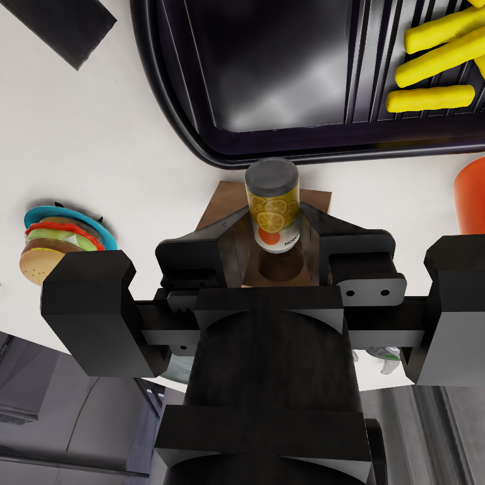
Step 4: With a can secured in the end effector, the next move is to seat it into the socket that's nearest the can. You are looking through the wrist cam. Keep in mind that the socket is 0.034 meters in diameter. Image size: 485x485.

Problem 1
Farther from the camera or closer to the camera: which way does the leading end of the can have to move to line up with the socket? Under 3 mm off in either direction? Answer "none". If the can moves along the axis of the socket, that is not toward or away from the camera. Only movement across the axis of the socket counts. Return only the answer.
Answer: Farther

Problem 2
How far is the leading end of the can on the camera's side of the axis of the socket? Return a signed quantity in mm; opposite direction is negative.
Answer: +3.8

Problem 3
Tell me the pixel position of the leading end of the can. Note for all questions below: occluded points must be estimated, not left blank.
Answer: (277, 239)

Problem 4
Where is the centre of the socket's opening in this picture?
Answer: (279, 261)

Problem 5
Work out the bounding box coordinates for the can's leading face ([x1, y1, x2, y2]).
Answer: [258, 225, 296, 254]

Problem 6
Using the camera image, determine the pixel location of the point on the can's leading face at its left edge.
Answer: (258, 240)

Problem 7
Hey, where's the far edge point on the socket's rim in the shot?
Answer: (278, 243)

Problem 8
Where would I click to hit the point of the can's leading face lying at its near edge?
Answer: (278, 254)

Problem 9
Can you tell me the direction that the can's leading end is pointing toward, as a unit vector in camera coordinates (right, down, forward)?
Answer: [0.15, 0.63, 0.76]

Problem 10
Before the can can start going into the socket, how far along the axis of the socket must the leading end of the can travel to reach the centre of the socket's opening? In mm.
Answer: 29.6 mm

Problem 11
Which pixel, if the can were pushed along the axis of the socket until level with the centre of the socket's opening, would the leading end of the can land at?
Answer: (279, 265)

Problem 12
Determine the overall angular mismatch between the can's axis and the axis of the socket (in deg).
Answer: 1
